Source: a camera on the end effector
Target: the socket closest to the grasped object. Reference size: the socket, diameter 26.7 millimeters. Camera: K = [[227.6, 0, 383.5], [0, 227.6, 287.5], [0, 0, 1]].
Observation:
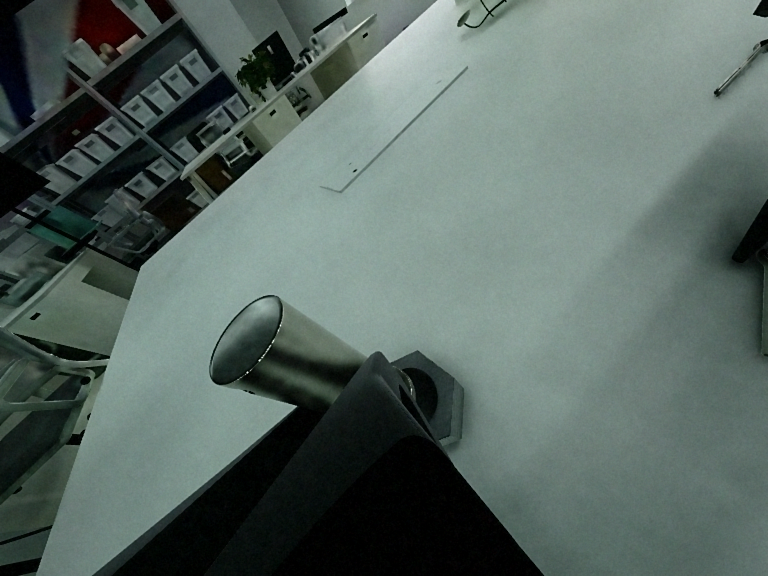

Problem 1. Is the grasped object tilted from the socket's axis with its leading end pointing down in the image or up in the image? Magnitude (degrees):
Down, 1°
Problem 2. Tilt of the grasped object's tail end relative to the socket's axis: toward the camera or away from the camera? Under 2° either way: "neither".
neither
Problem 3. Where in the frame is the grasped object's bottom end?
(385, 399)
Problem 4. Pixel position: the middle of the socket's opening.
(409, 396)
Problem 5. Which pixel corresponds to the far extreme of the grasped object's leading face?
(361, 388)
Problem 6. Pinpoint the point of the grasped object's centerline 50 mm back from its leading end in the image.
(294, 357)
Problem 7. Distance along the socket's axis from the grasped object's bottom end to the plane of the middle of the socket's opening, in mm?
21 mm
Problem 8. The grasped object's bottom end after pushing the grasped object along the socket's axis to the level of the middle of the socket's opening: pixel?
(405, 407)
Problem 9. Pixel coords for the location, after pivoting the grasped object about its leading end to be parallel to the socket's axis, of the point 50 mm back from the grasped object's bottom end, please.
(294, 363)
